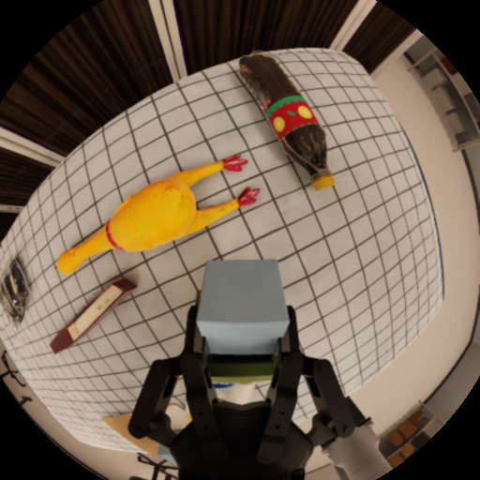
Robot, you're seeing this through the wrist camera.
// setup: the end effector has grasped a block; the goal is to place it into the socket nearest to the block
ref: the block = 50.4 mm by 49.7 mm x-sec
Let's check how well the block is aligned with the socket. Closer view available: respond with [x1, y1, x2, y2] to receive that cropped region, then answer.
[130, 250, 290, 410]
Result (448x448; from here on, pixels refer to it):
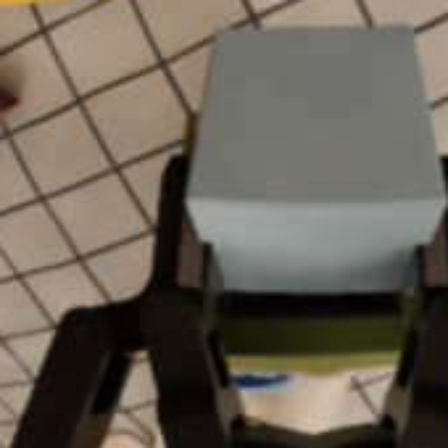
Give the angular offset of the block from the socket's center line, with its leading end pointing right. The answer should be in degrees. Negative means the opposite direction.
4
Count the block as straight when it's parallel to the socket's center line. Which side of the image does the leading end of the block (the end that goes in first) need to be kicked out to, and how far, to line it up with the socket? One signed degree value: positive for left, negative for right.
4°
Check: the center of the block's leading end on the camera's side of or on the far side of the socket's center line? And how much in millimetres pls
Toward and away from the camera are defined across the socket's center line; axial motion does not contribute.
camera's side, 3 mm
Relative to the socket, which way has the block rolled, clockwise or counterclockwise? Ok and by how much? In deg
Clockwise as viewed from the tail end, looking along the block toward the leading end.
clockwise, 2°
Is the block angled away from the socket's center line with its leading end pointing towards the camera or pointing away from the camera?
away
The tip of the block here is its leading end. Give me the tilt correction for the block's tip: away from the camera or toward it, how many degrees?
Toward the camera, 2°
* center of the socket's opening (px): (308, 239)
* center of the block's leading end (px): (313, 213)
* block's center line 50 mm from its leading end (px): (314, 105)
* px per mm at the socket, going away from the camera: 2.7
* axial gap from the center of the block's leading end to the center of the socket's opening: 25 mm
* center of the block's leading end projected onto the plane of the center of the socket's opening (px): (306, 248)
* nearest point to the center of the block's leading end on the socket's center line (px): (315, 203)
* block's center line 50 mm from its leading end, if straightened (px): (333, 102)
